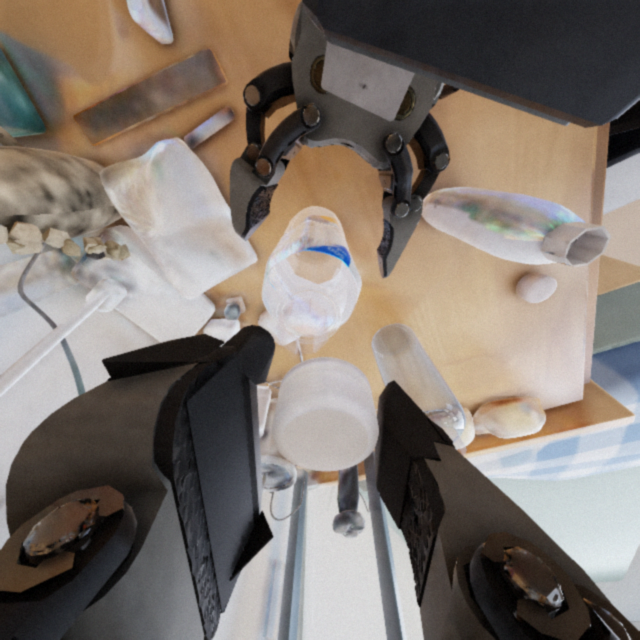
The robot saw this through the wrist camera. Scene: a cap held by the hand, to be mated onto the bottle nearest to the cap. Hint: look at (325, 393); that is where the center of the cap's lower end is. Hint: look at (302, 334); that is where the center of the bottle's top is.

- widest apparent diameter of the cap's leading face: 91 px
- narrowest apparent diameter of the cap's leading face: 69 px
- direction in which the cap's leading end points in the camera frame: [0.02, -0.44, 0.90]
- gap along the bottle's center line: 35 mm
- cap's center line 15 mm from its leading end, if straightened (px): (325, 436)
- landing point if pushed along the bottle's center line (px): (323, 334)

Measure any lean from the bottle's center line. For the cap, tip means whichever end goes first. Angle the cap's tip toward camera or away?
toward

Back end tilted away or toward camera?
toward

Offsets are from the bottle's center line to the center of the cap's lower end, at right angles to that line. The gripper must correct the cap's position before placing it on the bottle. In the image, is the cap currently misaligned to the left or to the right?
To the right

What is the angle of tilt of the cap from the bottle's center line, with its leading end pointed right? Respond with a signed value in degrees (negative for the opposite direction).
1

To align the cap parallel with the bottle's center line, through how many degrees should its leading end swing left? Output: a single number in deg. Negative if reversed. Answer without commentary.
1

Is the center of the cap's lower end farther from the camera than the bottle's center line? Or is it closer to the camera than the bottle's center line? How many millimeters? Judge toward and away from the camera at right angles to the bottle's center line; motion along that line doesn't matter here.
closer, 1 mm

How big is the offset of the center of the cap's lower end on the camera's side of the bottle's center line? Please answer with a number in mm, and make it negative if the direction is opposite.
1
